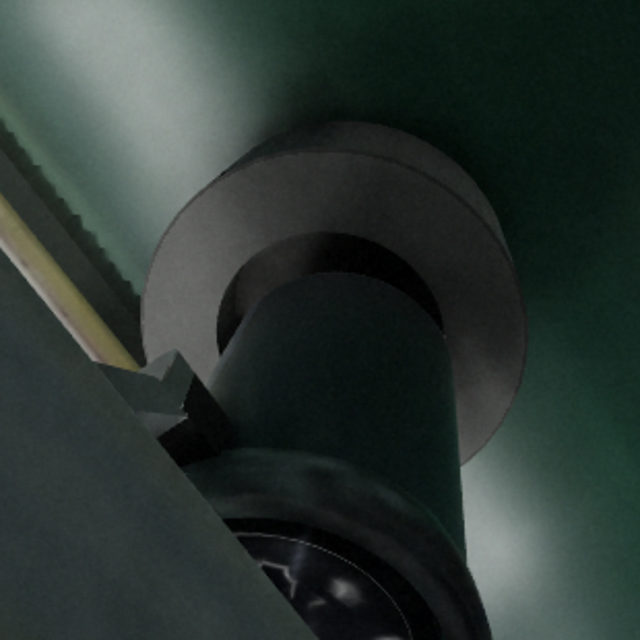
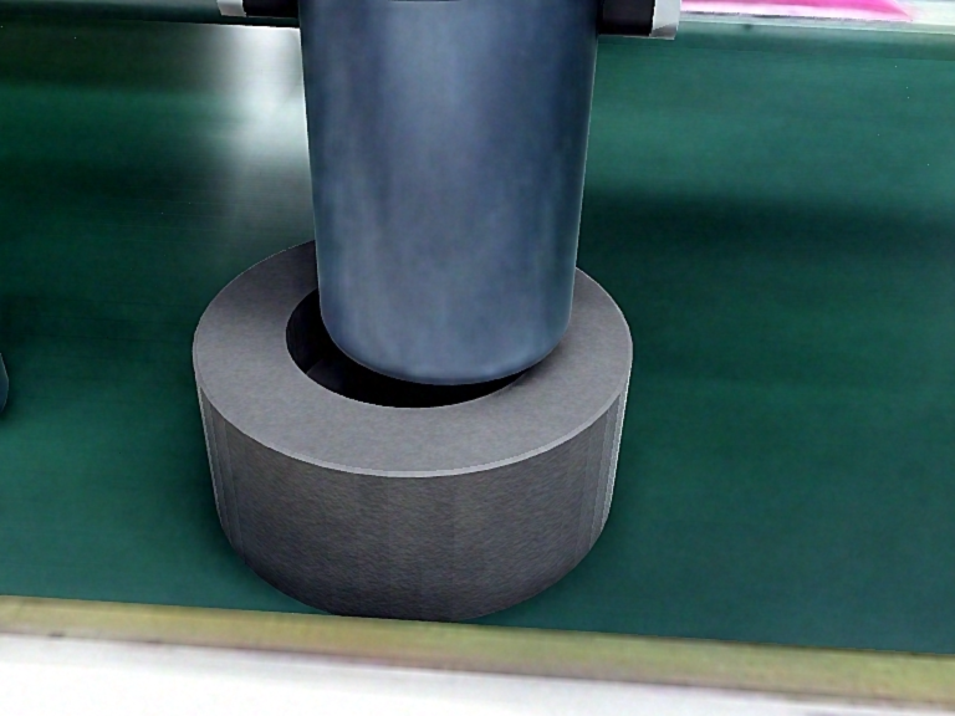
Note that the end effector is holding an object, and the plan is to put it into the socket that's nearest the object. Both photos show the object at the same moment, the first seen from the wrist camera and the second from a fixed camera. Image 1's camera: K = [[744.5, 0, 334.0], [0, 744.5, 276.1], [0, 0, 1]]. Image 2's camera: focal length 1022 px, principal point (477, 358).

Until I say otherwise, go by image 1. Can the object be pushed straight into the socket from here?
Not yet. Move the object 0.0052 m to the left and 0.0055 m nearer to the camera. Then push it straight in.
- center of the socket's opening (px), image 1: (328, 342)
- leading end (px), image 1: (341, 372)
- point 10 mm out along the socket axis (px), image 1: (324, 358)
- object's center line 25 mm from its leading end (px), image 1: (329, 420)
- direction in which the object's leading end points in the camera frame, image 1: [0.12, -0.34, 0.93]
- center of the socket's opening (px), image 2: (415, 328)
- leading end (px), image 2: (446, 316)
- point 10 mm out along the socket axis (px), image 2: (415, 293)
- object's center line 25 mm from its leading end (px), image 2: (447, 224)
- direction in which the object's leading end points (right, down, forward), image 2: [-0.03, 0.81, 0.59]
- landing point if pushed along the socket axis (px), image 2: (445, 331)
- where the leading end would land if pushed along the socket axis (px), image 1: (342, 364)
